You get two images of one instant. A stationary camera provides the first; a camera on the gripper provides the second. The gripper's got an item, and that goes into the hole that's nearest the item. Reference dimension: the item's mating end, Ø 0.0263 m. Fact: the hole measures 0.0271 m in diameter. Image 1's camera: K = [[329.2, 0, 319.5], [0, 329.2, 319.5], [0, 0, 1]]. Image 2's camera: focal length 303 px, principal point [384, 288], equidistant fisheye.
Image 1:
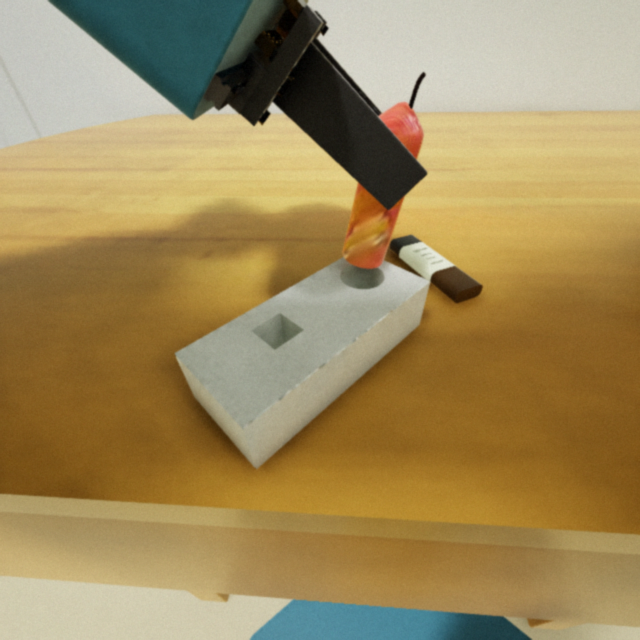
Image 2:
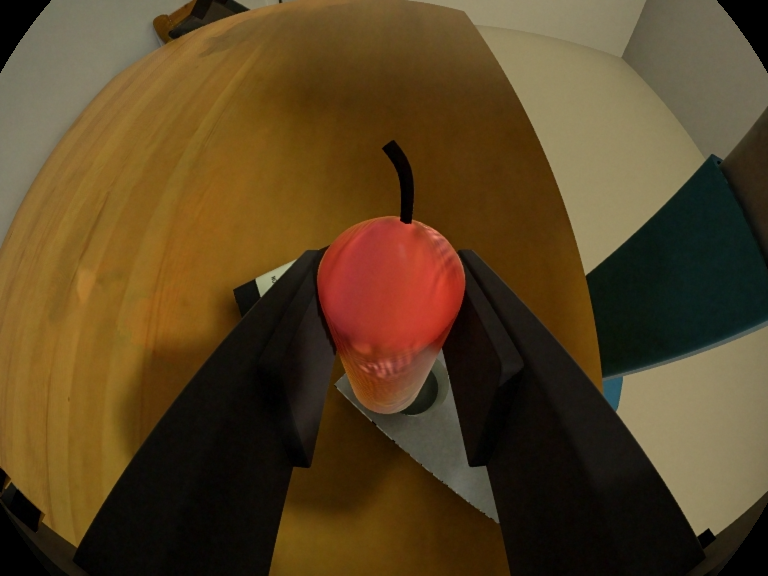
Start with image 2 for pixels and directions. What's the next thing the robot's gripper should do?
Swing the item's tail end 10 degrees down in the image, pivoting on its leading end. Shift the item 11.9 mm right and 0.6 mm down in the image. Then slide it straight in.
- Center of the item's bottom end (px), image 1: [362, 256]
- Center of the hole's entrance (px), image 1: [362, 275]
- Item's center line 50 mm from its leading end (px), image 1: [385, 174]
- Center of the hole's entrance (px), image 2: [416, 383]
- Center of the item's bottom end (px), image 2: [386, 380]
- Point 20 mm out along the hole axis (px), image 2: [421, 378]
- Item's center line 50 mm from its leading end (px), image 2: [387, 324]
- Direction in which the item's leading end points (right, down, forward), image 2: [0.00, 0.54, 0.84]
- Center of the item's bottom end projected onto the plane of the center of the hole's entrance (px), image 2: [386, 382]
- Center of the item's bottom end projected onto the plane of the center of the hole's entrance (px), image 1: [362, 265]
